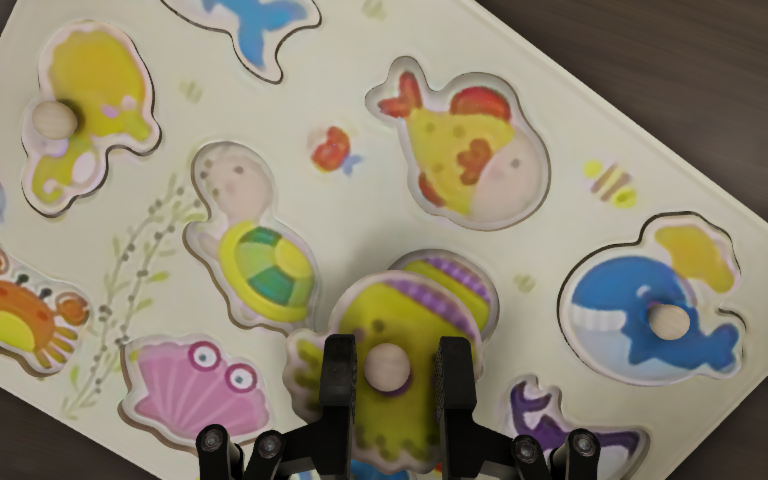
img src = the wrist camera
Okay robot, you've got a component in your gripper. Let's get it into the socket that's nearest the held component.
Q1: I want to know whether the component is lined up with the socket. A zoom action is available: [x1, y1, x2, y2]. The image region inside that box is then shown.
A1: [120, 90, 510, 480]
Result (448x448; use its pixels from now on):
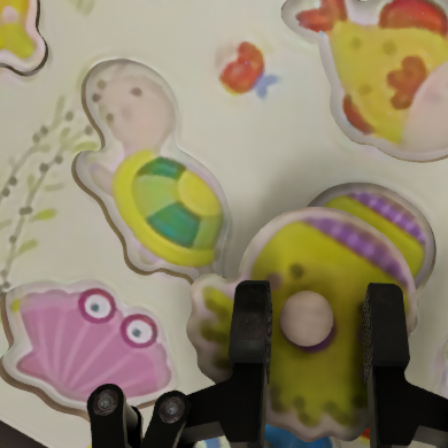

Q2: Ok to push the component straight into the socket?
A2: No. Swing the component's tail end 2° to the left and 21° away from the viewer, pivoting on its leading end. Move the component 13.7 mm to the right and 3.9 mm away from the viewer. Then guide it straight in.

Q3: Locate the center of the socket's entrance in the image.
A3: [348, 271]

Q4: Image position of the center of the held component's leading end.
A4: [305, 323]

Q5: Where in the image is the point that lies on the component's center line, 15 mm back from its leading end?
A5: [305, 333]

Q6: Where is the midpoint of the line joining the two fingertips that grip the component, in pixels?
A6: [317, 306]

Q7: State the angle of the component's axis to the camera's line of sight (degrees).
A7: 8°

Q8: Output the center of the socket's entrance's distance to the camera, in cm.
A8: 18.2 cm

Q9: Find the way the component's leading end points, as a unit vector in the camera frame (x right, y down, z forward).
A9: [0.00, 0.13, 0.99]

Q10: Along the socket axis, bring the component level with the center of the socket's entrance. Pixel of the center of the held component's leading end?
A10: [306, 263]

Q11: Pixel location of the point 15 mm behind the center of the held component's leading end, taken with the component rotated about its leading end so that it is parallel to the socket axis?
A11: [304, 356]

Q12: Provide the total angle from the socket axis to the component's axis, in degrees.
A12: 21°
